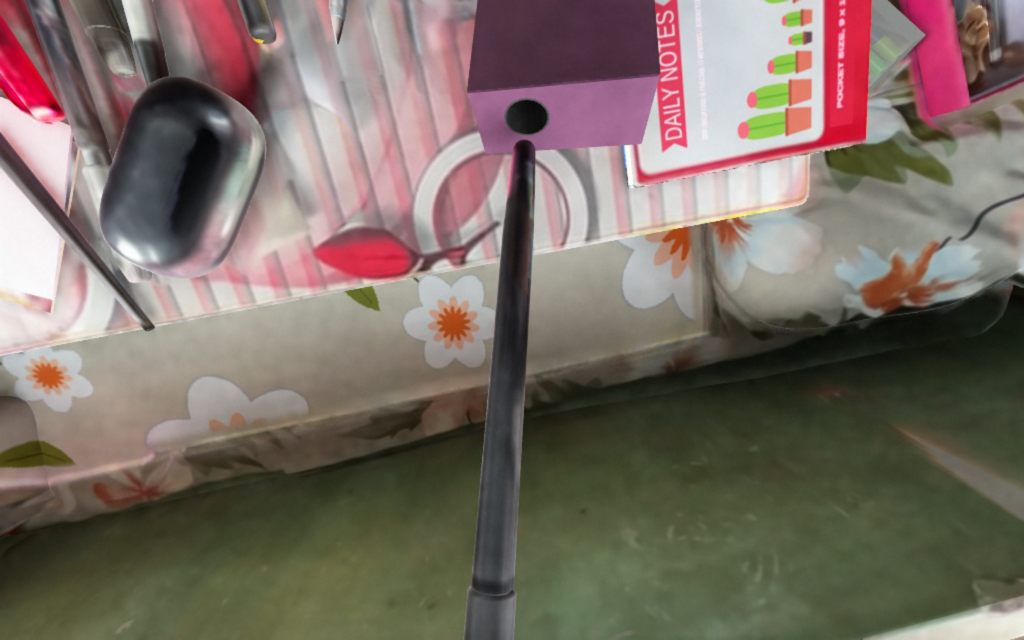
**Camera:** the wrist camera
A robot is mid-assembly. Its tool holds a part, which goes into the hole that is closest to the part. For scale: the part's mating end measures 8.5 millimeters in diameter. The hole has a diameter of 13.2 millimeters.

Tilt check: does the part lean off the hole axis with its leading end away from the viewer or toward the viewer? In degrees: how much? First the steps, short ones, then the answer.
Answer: If it were straight, the part would be seen about 48° from end-on
It's seen about 45° from end-on
Its back end leans 48 - 45 = 3° toward the viewer, so its leading end points away from the viewer
Final answer: 3° away

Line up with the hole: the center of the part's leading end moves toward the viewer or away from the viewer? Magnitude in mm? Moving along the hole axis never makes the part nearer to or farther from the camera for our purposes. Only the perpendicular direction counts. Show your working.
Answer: Leading end at (524, 146), hole at (526, 117)
Gap along the axis ≈ 8.3 mm
Pushed straight in, it lands at (525, 125)
Its miss has a component of 7.6 px away from the viewer
Scale that way ≈ 2.5 px/mm
Offset = 7.6 / 2.5 = 3.0 mm
Final answer: 3.0 mm toward

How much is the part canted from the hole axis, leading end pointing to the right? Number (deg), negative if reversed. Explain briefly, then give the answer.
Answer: Leading end at (524, 146)
50 mm back along its center line: (514, 287)
If it were straight, that would be at (516, 291)
The difference has a component of 2.5 px to the left
At about 3.56 px/mm, that's 2.5 / 3.56 = 0.7 mm
Its back end leans asin(0.7 / 50) = 1° that way, so its leading end points to the right
Final answer: 1
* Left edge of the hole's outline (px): (506, 116)
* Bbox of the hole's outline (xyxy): [506, 99, 547, 134]
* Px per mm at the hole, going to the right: 3.1
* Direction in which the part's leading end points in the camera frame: [0.07, -0.94, 0.33]
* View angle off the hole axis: 44°
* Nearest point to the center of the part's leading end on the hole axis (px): (525, 139)
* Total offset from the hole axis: 3.0 mm
